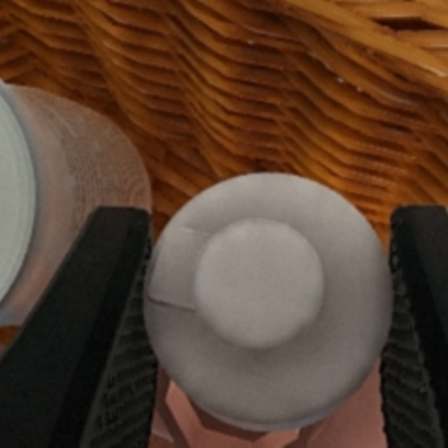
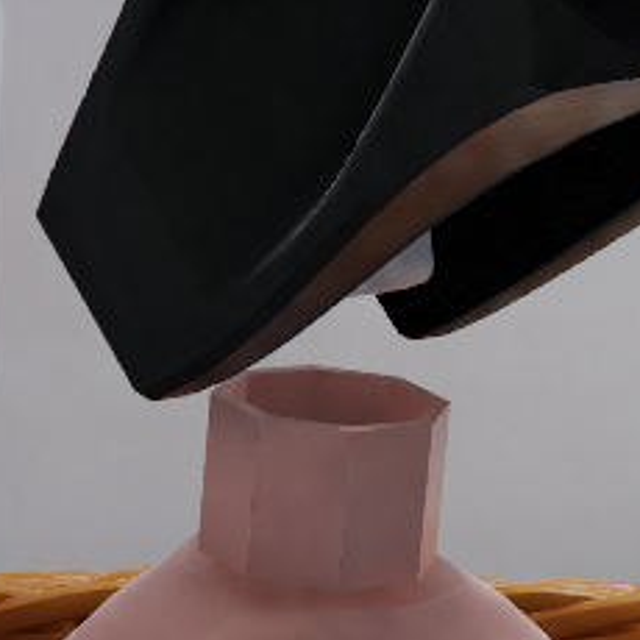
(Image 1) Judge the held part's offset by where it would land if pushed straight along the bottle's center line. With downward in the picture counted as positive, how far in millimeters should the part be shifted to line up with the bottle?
+9.5 mm
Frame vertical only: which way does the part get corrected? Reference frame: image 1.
Toward the bottom
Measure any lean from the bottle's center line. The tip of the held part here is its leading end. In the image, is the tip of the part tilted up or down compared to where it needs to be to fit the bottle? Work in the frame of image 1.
down
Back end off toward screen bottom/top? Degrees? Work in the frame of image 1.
Toward screen top, 14.6°
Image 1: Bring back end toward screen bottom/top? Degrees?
Toward screen bottom, 14.6°
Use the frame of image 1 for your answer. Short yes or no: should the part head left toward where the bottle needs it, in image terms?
Yes
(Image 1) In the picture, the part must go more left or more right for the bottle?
More left
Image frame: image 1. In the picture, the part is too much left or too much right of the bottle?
Too much right
